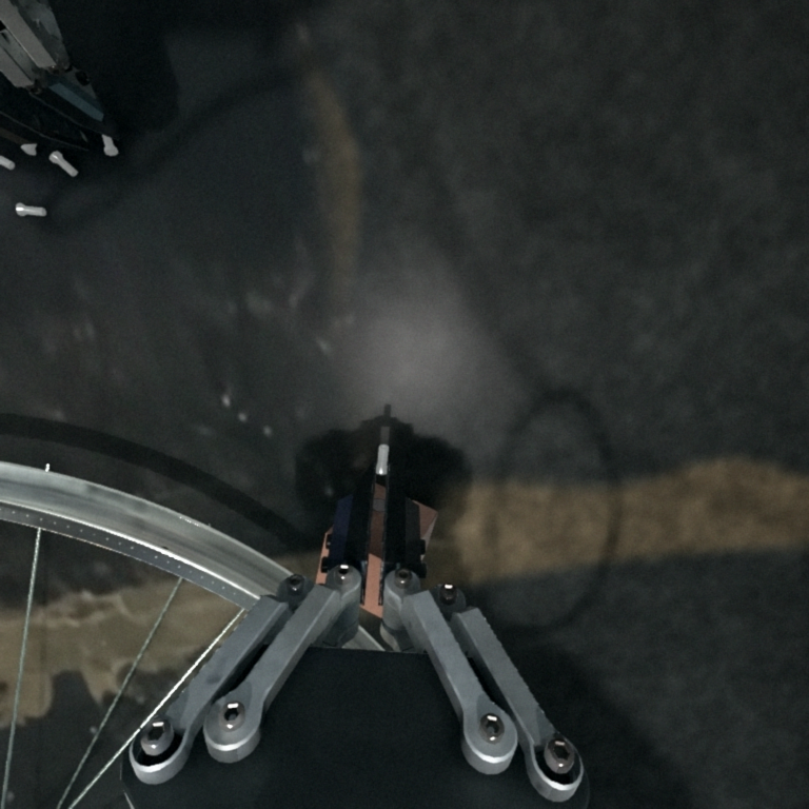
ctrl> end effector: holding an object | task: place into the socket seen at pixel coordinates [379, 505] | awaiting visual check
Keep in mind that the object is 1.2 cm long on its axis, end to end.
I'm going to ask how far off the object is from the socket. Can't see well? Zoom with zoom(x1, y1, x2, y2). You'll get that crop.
zoom(290, 410, 430, 550)
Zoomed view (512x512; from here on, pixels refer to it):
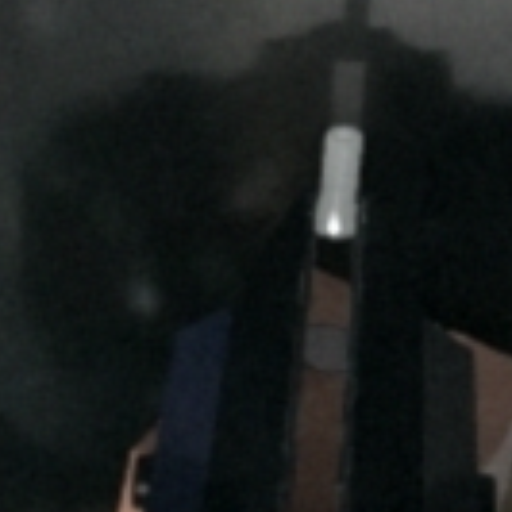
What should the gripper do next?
Swing the object's rear end 7 degrees right, pivoting on its leading end. Move the object 2.8 mm right and 7.3 mm farther from the camera. Then slide it straight in.
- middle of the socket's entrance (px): (328, 348)
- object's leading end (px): (334, 229)
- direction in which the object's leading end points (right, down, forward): [-0.11, 0.91, 0.40]
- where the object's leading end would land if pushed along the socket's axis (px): (296, 380)
